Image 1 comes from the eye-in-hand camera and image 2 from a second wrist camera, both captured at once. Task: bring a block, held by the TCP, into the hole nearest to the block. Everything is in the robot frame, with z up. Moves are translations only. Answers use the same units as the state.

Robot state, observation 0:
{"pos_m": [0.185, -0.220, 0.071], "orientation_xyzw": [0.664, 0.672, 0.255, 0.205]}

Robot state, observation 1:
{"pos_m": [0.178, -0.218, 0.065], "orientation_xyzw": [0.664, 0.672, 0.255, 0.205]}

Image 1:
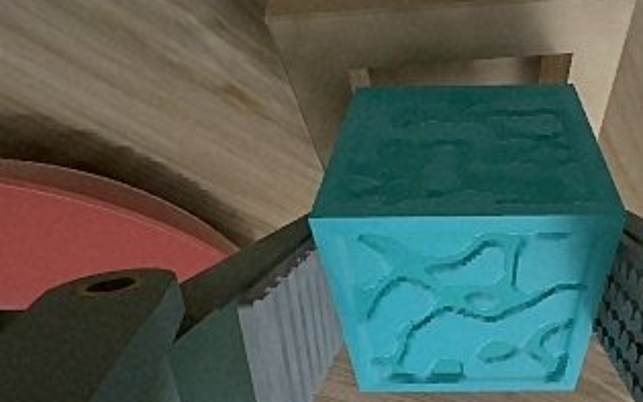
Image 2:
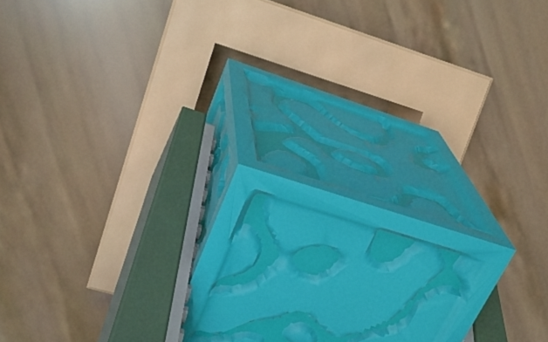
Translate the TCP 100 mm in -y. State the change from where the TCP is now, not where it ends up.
[0.000, -0.100, 0.000]

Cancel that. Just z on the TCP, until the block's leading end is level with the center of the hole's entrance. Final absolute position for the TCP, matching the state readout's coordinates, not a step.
[0.178, -0.218, 0.054]

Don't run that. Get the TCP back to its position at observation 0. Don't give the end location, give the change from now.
[0.007, -0.002, 0.006]
